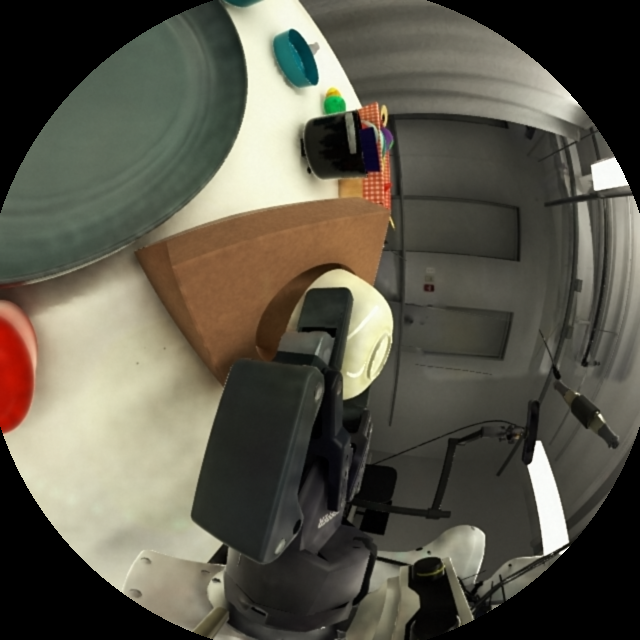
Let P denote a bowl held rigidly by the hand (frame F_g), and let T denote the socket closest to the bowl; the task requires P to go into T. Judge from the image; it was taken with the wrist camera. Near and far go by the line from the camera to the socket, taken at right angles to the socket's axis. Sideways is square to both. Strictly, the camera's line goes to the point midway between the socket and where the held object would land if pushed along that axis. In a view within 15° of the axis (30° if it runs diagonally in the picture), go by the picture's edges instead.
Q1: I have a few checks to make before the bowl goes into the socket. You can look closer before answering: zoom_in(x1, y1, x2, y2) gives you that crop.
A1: zoom_in(180, 190, 400, 410)
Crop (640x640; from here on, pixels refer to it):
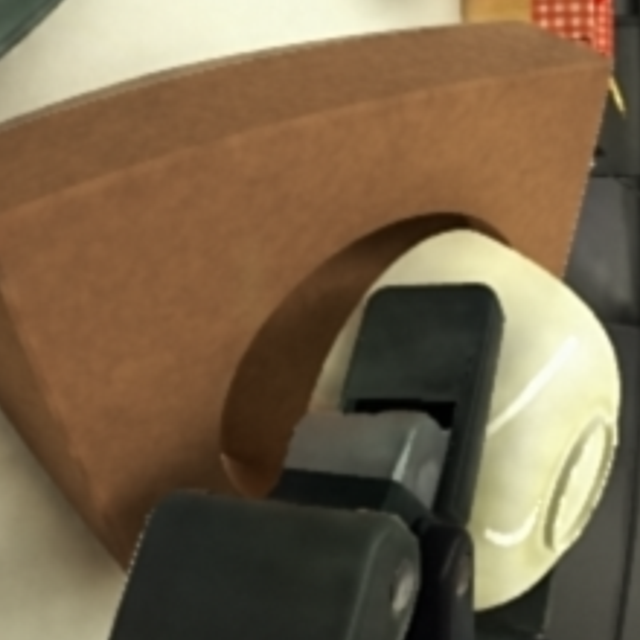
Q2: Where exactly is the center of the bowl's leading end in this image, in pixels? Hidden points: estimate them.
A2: (426, 419)
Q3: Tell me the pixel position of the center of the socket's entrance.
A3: (386, 379)
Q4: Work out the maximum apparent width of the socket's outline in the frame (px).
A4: 367 px
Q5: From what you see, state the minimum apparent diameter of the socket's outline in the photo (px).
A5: 212 px
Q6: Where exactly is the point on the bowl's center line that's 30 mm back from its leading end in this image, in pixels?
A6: (551, 471)
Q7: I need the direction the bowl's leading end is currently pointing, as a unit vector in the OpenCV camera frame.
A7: [-0.80, -0.32, 0.51]
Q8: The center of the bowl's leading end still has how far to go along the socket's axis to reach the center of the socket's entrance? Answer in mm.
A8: 14.7 mm
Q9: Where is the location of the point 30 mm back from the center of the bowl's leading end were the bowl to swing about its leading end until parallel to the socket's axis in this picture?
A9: (520, 515)
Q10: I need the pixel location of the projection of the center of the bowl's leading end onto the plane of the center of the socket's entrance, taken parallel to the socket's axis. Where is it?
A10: (387, 378)
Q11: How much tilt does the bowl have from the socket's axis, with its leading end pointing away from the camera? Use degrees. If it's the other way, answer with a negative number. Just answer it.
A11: 1
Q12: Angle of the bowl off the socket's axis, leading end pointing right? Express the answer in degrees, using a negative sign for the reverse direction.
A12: -20
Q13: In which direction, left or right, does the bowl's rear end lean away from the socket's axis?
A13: Right
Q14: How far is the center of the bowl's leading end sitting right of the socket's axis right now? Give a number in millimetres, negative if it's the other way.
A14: 0.4
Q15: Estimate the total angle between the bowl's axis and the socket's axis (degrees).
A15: 20°
